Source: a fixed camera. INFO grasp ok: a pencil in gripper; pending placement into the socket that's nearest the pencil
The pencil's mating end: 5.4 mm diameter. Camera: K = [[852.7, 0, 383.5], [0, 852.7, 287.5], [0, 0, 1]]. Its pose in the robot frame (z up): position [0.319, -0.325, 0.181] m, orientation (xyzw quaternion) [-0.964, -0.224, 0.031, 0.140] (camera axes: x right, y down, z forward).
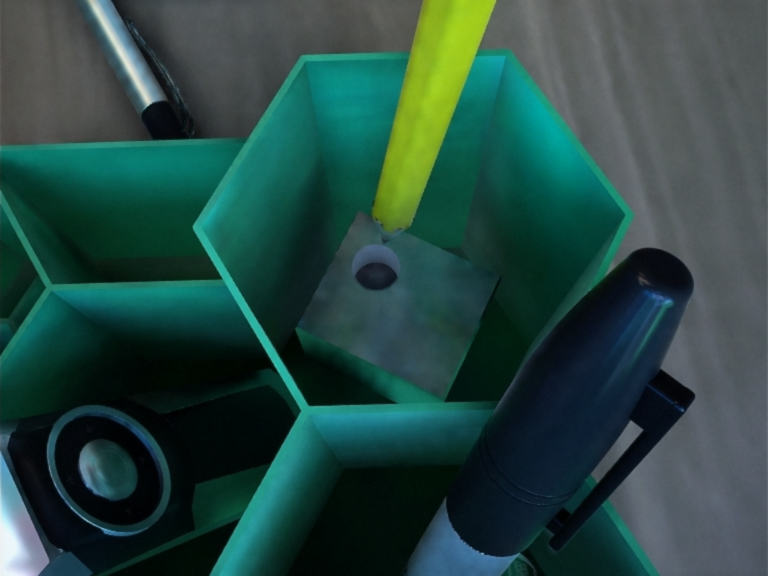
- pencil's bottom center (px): (384, 242)
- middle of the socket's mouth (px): (375, 267)
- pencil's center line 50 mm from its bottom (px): (422, 119)
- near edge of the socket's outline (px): (375, 290)
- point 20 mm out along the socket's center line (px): (375, 232)
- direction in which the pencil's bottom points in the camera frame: [-0.10, 0.27, 0.96]
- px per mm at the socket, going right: 5.0

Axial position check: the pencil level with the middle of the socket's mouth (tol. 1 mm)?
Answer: no
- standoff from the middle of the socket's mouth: 12.6 mm
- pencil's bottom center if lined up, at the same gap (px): (375, 246)
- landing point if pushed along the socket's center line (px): (384, 263)

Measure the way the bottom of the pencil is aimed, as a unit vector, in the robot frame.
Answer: [-0.09, -0.03, -1.00]

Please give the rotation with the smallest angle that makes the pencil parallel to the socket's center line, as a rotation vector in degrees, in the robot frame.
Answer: [2, -5, 0]

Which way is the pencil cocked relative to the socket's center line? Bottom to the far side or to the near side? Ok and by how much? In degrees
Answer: far side, 1°

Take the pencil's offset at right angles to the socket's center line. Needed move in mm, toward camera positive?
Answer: 0.8 mm

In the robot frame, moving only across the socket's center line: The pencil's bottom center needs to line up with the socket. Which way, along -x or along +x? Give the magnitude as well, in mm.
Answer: -x, 1.1 mm

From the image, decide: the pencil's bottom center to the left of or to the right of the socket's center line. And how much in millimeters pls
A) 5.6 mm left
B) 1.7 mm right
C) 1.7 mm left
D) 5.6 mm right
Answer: B

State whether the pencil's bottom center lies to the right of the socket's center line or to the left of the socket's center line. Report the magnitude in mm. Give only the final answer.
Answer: right, 1.7 mm

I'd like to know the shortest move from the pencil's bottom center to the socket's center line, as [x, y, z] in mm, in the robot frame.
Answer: [-1.1, -1.5, 0.0]

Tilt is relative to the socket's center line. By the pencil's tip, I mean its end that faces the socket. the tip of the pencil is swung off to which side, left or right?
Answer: left
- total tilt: 6°
